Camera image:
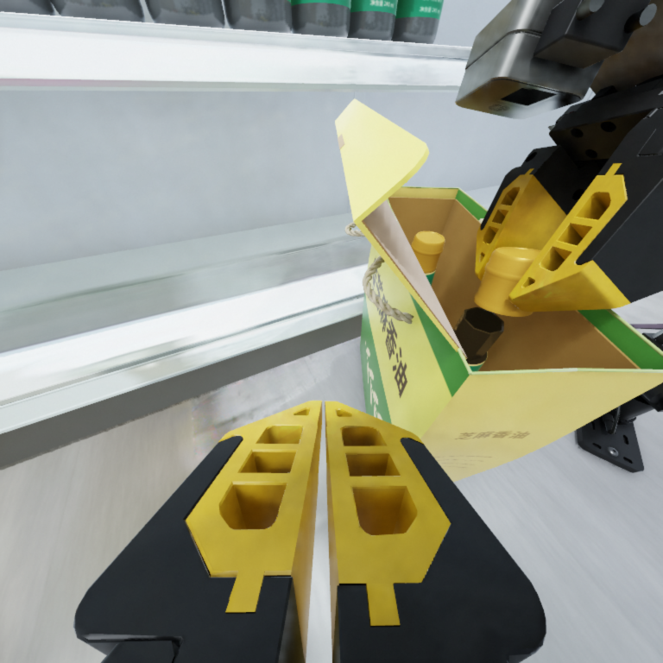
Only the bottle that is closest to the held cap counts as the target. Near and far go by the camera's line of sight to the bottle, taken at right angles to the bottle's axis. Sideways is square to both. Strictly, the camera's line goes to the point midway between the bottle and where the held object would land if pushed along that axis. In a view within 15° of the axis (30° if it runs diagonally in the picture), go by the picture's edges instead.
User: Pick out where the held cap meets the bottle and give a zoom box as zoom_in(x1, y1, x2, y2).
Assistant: zoom_in(450, 240, 570, 360)
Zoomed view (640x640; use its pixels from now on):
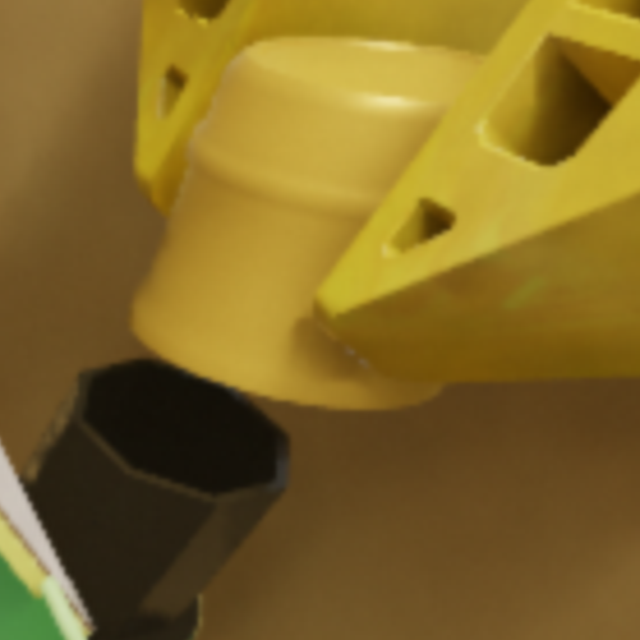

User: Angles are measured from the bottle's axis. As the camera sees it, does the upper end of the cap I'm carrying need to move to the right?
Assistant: Yes

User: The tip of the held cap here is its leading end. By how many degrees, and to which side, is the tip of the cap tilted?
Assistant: 10.2° to the right

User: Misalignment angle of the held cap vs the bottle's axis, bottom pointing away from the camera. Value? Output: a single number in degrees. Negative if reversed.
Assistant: -10.2

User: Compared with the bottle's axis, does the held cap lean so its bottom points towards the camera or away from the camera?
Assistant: Towards

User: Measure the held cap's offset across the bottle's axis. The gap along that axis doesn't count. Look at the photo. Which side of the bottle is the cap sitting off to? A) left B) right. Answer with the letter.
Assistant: B

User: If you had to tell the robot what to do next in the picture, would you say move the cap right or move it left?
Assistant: I'd say move it left.
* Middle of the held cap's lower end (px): [278, 344]
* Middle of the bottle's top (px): [181, 426]
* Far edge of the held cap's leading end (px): [310, 304]
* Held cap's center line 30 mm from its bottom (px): [384, 103]
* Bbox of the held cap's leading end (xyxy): [127, 289, 443, 410]
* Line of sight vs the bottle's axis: 54.6°
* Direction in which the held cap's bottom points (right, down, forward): [0.00, 0.84, 0.54]
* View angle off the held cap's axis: 69.1°

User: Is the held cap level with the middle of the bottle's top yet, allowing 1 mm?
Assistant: No
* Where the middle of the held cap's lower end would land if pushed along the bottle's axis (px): [218, 427]
